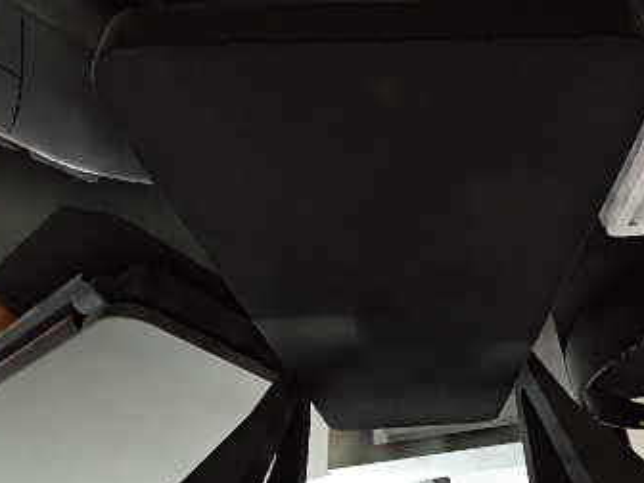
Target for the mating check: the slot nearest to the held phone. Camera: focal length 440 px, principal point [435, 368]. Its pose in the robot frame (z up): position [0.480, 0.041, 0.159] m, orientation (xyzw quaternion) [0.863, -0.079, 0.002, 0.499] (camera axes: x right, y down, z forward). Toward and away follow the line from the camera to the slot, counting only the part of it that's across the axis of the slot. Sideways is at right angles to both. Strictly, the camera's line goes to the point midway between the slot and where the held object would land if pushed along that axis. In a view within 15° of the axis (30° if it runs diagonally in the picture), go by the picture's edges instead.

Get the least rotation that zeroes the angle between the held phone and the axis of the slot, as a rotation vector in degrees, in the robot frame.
[-6, 0, 12]
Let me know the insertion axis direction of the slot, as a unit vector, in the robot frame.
[0.06, -1.00, 0.00]
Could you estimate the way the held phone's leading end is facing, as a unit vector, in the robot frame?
[-0.14, -0.98, -0.11]
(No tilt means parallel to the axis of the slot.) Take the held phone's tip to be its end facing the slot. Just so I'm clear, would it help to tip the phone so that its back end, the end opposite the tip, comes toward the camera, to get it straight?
No
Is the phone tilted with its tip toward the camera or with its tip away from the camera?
It's tilted 10° with its tip away from the camera.
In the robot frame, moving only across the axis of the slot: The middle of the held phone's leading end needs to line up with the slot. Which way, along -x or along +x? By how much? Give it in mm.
+x, 18.1 mm
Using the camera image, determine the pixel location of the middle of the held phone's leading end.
[414, 417]
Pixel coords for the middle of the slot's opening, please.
[455, 418]
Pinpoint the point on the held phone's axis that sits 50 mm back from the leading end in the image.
[411, 375]
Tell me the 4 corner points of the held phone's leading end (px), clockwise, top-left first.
[340, 412], [486, 404], [488, 423], [339, 432]
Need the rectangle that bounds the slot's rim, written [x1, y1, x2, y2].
[373, 390, 545, 444]
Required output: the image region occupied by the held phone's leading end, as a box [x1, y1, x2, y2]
[339, 404, 488, 432]
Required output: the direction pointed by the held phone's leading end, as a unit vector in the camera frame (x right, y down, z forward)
[-0.02, 0.41, 0.91]
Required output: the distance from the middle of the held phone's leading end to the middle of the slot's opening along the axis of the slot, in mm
8.1 mm
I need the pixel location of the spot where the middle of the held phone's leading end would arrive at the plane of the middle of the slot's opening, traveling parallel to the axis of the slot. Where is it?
[418, 424]
